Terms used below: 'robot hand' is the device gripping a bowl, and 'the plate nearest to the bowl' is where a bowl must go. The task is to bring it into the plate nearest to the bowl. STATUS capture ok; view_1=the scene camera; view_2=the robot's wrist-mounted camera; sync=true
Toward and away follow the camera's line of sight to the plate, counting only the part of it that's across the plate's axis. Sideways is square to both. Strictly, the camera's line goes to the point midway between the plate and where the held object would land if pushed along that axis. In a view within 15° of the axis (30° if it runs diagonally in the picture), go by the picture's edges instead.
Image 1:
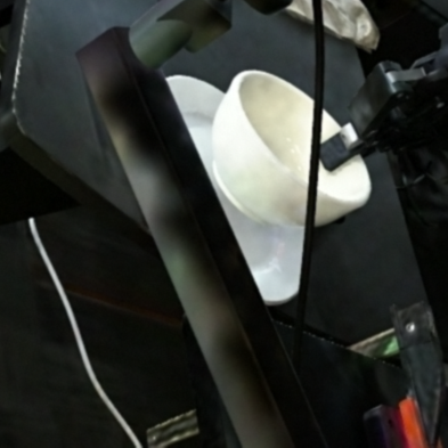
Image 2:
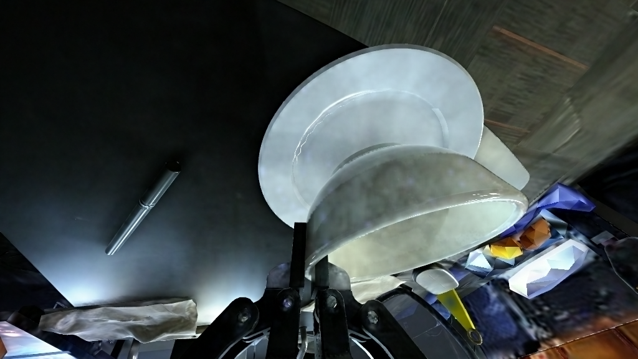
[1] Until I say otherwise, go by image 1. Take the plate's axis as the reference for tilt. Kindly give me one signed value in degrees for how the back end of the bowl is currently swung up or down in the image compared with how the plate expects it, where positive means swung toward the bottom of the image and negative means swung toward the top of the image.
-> -14°
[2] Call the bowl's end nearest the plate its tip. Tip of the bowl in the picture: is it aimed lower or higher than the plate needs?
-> lower
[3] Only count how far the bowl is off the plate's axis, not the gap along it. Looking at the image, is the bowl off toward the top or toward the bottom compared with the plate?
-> It's off toward the bottom of the image.
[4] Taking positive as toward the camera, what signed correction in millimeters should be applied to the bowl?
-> +2.2 mm
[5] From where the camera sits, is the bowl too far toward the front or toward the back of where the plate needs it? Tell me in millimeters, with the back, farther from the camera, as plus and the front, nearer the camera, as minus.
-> +2.2 mm
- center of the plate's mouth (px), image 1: (232, 186)
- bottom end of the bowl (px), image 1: (249, 190)
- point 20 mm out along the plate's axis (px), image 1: (252, 174)
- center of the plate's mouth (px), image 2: (372, 175)
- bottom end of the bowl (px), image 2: (372, 175)
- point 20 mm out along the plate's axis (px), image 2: (380, 190)
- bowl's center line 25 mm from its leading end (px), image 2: (384, 202)
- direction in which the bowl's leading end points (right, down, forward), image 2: [-0.19, -0.79, 0.58]
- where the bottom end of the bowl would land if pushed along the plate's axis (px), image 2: (368, 168)
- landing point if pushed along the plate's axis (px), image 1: (239, 196)
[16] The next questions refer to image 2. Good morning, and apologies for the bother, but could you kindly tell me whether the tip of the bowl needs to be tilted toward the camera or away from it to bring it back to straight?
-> Away
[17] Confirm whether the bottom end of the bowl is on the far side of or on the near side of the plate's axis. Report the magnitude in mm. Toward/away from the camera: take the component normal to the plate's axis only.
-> 9.6 mm to the near side
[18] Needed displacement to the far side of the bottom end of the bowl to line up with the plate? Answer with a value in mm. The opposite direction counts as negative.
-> 9.6
